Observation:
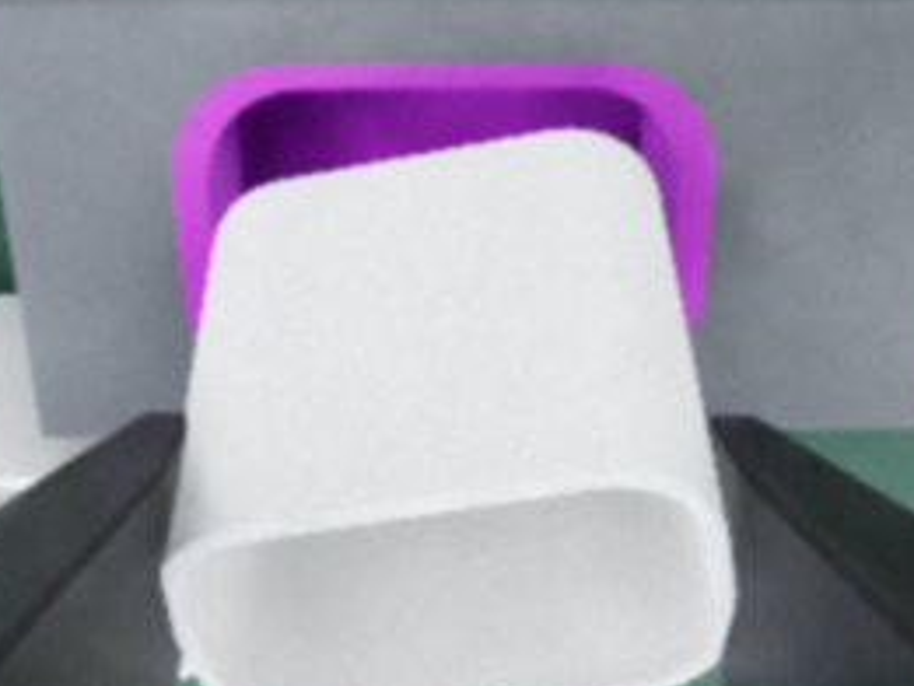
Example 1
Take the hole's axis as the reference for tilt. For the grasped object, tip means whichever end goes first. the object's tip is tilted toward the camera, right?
yes
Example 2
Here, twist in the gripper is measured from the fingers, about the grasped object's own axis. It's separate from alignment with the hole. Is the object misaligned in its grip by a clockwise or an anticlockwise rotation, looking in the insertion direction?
Anticlockwise
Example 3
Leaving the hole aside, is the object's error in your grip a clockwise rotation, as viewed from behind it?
No
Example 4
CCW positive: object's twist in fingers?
+13°
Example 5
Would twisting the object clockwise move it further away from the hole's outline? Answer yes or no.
No
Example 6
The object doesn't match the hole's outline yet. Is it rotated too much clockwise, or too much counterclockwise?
It's rotated too much counterclockwise.
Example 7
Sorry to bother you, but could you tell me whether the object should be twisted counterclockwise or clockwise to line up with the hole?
Clockwise
